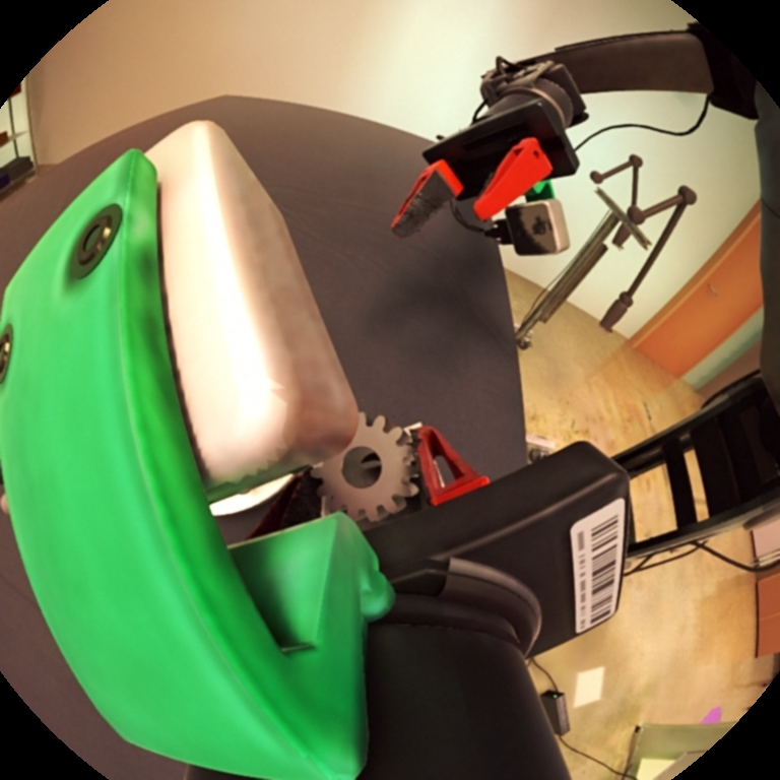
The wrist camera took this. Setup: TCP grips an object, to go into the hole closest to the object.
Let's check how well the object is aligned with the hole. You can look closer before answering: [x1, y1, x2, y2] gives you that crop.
[210, 310, 530, 630]
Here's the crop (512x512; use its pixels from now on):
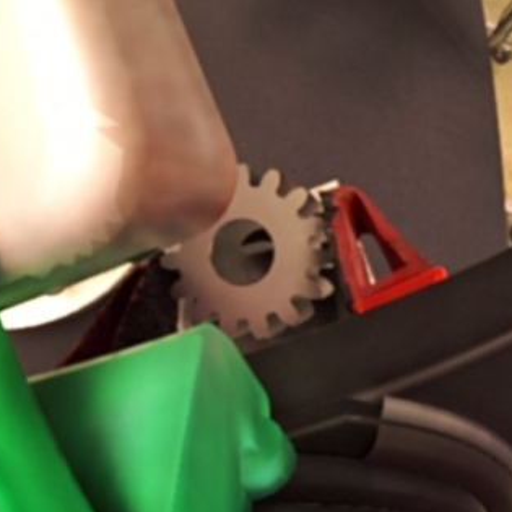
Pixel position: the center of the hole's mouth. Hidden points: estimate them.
[262, 315]
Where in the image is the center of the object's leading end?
[265, 255]
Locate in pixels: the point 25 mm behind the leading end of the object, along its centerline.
[241, 252]
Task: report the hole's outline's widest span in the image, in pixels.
148 px
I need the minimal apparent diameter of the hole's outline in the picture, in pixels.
146 px
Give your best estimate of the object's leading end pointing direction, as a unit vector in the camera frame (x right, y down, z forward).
[0.18, 0.26, 0.95]
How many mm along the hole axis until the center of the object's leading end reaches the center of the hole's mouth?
Hard to tell from nearly end-on: about 0 to 14 mm. A side view would help.
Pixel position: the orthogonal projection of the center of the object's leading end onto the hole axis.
[255, 315]
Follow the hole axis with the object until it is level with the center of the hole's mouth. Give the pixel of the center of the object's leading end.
[271, 258]
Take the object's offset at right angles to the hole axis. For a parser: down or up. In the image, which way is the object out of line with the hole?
up
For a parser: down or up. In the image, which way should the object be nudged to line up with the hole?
down
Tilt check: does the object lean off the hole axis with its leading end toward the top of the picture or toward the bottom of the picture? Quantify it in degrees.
up, 6°
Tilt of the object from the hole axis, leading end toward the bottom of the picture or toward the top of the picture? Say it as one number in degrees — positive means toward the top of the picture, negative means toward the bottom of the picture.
6
